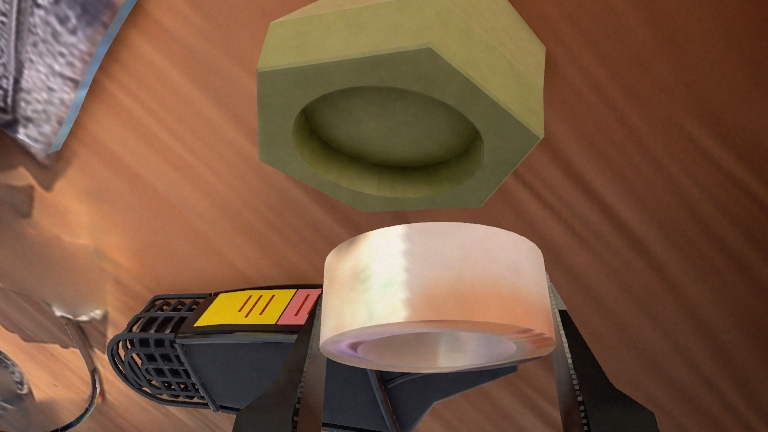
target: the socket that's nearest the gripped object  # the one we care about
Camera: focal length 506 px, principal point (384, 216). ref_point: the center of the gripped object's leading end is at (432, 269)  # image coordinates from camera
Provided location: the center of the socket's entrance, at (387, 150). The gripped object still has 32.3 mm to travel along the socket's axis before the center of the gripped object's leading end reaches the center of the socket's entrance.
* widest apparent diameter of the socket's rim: 194 px
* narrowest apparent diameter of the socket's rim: 109 px
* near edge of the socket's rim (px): (388, 86)
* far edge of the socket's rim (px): (386, 196)
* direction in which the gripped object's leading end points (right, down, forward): [0.01, -0.89, 0.46]
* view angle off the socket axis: 57°
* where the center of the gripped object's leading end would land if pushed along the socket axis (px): (441, 153)

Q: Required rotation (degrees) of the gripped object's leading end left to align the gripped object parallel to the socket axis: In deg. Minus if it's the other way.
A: -7

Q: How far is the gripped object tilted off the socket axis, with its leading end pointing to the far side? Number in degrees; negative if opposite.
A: 1

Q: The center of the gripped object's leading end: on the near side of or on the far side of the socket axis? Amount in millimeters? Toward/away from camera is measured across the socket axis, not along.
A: near side, 2 mm

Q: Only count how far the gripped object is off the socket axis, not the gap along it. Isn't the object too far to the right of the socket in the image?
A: Yes

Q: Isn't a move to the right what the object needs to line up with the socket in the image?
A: No
